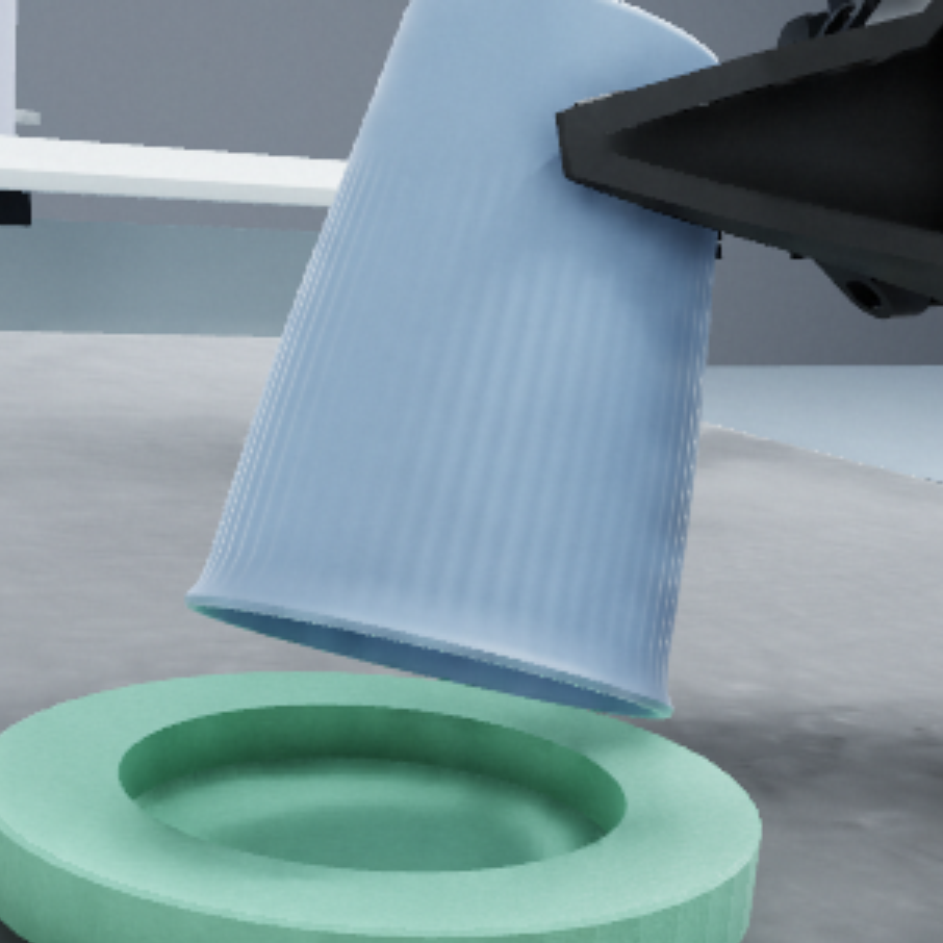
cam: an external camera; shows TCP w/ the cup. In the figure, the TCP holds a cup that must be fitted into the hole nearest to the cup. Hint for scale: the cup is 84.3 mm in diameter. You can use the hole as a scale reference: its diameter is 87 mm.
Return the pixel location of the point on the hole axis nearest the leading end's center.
(384, 660)
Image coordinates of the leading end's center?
(428, 665)
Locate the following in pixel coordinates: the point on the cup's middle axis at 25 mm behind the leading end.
(460, 522)
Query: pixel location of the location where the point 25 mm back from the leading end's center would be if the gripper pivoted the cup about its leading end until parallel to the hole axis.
(440, 520)
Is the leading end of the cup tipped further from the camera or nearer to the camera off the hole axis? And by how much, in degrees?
19 deg nearer
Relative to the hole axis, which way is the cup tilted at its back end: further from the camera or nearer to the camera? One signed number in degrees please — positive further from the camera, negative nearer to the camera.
19
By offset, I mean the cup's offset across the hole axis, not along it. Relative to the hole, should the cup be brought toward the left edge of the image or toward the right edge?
It should be brought toward the left edge.
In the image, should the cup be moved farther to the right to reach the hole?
No
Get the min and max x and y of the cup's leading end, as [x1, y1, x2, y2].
[182, 606, 670, 720]
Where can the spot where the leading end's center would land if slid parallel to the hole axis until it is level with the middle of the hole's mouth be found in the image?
(419, 784)
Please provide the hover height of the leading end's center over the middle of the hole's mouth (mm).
21
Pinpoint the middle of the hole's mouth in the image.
(376, 779)
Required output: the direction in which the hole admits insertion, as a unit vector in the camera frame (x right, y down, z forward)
[-0.10, 0.95, 0.30]
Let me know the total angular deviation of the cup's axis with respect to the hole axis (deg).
20
